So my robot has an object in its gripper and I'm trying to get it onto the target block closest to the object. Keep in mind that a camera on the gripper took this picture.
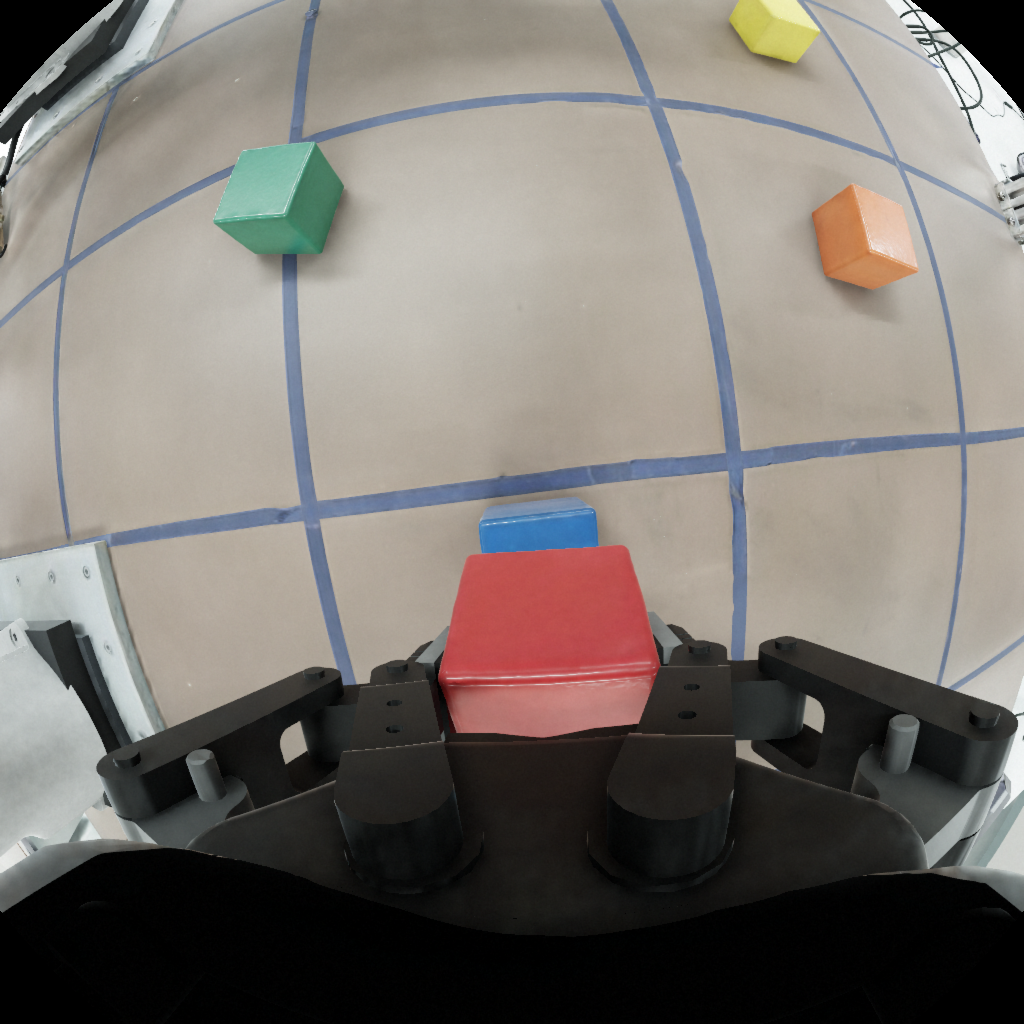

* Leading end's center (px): x=550, y=607
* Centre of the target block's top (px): x=543, y=574
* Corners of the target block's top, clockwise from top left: x=477, y=523, x=595, y=509, x=604, y=620, x=492, y=634
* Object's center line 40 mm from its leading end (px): x=552, y=707
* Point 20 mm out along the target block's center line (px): x=546, y=588
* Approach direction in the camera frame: [0.00, -0.13, 0.99]
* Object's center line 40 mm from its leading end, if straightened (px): x=564, y=662
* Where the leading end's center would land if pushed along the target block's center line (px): x=542, y=573
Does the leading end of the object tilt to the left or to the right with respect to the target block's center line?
Right
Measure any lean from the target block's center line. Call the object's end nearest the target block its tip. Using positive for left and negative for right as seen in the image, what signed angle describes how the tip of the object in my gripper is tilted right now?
-8°
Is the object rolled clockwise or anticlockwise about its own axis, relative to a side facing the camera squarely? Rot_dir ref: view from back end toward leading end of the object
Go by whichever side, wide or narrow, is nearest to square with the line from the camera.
Anticlockwise
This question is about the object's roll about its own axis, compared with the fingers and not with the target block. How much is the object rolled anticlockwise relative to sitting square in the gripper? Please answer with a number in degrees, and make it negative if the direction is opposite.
-1
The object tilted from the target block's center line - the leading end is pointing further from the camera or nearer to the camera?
Nearer
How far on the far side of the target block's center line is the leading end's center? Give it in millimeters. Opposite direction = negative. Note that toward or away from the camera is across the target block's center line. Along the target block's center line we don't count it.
0
